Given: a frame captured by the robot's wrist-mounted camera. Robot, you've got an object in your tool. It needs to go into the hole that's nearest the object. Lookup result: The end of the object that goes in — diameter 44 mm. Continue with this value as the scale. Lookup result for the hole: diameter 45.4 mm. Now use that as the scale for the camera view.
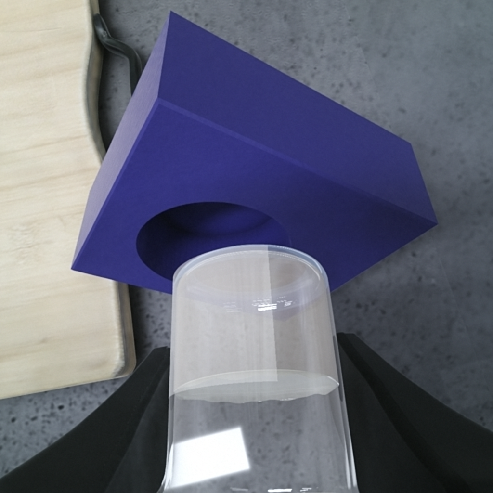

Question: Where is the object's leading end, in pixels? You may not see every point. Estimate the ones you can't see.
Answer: x=250, y=271

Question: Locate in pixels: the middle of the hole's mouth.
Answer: x=214, y=251

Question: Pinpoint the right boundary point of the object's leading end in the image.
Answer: x=318, y=269

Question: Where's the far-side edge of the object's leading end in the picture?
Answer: x=247, y=295

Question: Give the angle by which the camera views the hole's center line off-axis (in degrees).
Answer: 56

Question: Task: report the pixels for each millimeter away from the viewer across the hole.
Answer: 1.9

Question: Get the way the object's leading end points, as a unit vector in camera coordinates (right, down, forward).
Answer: [-0.04, -0.89, 0.45]

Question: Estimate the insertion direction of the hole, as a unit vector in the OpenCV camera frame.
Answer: [-0.02, -0.83, 0.56]

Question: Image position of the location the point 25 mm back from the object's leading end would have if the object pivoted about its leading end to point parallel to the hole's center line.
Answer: x=252, y=354

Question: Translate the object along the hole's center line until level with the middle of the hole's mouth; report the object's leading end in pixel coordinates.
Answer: x=249, y=254

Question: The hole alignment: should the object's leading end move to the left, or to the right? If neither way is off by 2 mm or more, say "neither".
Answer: left

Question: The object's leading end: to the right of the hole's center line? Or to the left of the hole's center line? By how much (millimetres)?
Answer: 10.4 mm right

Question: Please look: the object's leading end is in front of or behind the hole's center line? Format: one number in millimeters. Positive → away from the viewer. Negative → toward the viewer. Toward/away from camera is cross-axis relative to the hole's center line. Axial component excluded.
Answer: 1.8

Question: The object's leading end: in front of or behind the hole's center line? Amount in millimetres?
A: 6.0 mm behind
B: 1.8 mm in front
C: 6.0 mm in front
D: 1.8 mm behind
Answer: D

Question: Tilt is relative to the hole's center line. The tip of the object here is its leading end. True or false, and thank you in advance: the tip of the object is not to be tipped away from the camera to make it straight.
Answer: False

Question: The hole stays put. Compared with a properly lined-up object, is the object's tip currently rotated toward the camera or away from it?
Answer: The tip is rotated 7° toward the camera.

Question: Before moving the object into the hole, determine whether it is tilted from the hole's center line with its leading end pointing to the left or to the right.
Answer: left

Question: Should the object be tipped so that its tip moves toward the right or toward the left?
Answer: Its tip should move toward the right.
